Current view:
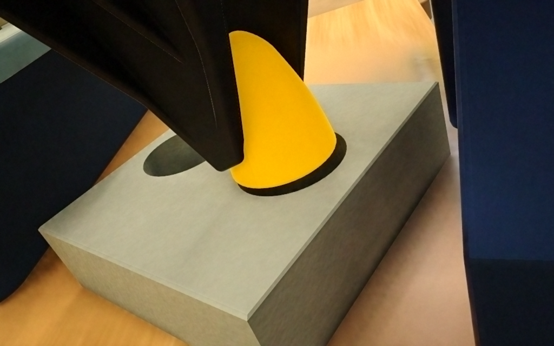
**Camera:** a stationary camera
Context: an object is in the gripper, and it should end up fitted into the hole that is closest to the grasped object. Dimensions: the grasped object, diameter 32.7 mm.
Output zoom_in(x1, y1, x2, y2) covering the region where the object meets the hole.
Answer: zoom_in(120, 0, 360, 240)
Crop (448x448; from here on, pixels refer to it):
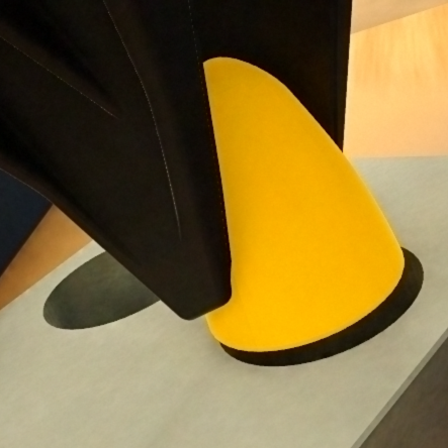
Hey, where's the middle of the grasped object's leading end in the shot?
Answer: x=306, y=291
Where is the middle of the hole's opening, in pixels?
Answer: x=318, y=298
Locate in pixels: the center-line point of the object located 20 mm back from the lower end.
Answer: x=261, y=180
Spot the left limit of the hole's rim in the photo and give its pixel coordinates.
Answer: x=217, y=337
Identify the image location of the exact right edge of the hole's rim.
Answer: x=419, y=260
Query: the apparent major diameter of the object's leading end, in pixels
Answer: 207 px
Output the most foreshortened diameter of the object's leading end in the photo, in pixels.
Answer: 95 px
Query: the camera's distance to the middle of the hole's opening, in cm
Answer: 14.0 cm
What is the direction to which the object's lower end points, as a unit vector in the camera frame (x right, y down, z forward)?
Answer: [0.34, 0.81, 0.48]
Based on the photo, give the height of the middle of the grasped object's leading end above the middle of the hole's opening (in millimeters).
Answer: 1.5 mm
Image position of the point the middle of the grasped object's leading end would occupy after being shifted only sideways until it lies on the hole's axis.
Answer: x=315, y=291
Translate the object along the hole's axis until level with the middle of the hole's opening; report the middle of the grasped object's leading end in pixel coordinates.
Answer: x=309, y=299
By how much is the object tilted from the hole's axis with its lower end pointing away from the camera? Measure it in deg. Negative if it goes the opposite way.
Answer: -1
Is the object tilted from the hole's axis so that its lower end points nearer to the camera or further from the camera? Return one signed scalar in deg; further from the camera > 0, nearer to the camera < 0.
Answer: -1
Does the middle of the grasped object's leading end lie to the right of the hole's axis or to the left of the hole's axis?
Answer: left
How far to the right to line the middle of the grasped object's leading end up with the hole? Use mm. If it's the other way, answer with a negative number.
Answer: 1.4
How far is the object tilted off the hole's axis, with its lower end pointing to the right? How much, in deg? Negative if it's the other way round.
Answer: 1
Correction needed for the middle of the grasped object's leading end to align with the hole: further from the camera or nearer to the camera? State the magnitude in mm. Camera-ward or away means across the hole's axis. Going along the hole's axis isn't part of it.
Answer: nearer, 0.9 mm
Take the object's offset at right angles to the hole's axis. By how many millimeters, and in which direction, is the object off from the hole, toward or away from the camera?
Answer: 0.9 mm away from the camera
